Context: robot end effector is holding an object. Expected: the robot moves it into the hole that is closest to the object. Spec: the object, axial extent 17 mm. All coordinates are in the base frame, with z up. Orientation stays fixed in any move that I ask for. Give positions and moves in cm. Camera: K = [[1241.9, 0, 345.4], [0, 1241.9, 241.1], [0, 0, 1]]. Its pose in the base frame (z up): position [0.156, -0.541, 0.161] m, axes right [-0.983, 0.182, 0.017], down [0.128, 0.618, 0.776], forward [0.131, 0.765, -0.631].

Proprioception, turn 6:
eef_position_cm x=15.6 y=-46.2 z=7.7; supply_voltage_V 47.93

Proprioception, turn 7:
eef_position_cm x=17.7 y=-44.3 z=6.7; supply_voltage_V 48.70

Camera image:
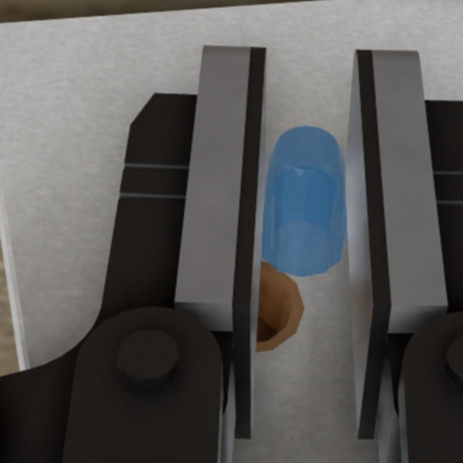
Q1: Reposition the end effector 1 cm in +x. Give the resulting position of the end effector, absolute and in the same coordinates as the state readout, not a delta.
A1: x=18.7 y=-44.3 z=6.7
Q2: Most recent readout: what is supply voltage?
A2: 48.70 V
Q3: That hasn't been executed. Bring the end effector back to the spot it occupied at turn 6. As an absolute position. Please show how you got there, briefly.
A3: Now at x=17.7 y=-44.3 z=6.7
Move by x=-2.1 y=-1.9 z=1.0
x: 17.7 - 2.1 = 15.6
y: -44.3 - 1.9 = -46.2
z: 6.7 + 1.0 = 7.7
So: x=15.6 y=-46.2 z=7.7
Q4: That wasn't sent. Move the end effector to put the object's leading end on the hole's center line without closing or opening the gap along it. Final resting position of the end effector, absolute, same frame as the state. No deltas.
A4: x=18.3 y=-44.5 z=7.2
